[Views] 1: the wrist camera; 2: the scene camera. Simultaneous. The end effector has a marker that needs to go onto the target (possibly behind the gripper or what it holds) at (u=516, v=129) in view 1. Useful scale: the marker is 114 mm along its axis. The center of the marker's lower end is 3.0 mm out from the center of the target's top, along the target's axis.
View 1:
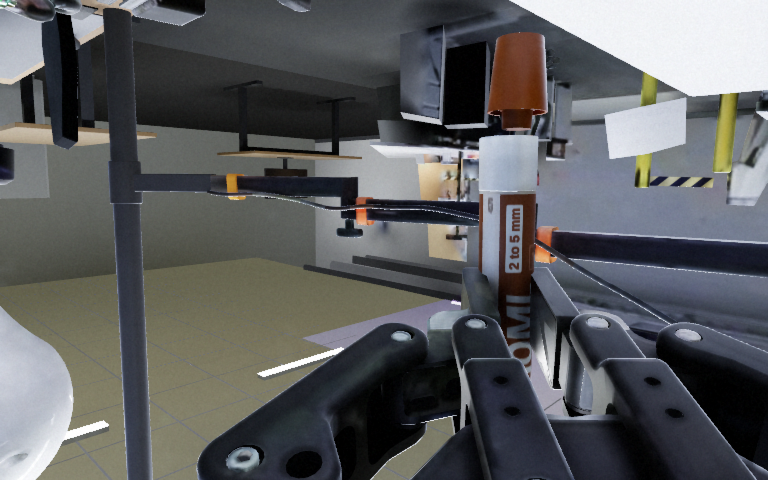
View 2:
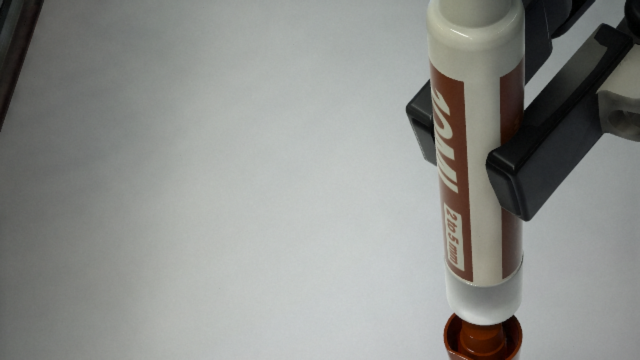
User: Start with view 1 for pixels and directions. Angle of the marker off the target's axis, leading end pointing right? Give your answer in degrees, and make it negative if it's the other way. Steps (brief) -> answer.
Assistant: Leading end at (508, 137)
50 mm back along its center line: (505, 294)
If it were straight, that would be at (502, 294)
The difference has a component of 3.0 px right
At about 3.19 px/mm, that's 3.0 / 3.19 = 0.9 mm
Its rear end leans asin(0.9 / 50) = 1° that way, so its leading end points left
Answer: -1
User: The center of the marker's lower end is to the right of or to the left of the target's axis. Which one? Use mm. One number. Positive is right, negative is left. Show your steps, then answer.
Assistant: Leading end at (508, 137), target at (516, 129)
Gap along the axis ≈ 3.0 mm
Pushed straight on, it lands at (508, 127)
Its miss has a component of 7.6 px left
Scale that way ≈ 3.26 px/mm
Offset = 7.6 / 3.26 = 2.3 mm
Answer: -2.3
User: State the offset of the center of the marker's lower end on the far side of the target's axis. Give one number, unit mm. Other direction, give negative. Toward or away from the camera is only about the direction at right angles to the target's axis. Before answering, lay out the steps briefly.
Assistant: View 1: leading end at (508, 137), target at (516, 129)
View 2: leading end at (484, 293), target at (482, 322)
Let g be the gap along the axis, d the offset away from view 1's camera, and s the offset to the right in view 1
s ≈ -2.3 mm
In view 1 it looks 2.4 mm out along the axis: 1.0 g + 0.1 d = 2.4
In view 2 it looks 6.8 mm out along the axis: 0.54 g - 0.72 d - 0.44 s = 6.8
Solving: g = 3.0 mm, d = -5.8 mm
Answer: -5.8
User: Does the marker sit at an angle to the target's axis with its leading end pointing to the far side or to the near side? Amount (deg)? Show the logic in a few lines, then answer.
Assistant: If it were straight, the marker would be seen about 85° from end-on
It's seen about 86° from end-on
Its rear end leans 86 - 85 = 1° to the far side, so its leading end points to the near side
Answer: 1° to the near side
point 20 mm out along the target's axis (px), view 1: (513, 191)
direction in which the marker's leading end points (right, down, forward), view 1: [-0.01, -0.99, -0.12]
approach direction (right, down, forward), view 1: [0.01, -0.99, -0.11]
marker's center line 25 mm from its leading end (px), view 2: (482, 230)
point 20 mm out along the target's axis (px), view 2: (478, 273)
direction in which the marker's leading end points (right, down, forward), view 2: [0.13, 0.62, 0.77]
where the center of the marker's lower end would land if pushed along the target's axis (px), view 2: (485, 300)
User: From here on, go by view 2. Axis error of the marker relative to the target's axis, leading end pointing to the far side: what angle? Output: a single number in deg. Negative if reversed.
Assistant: 1
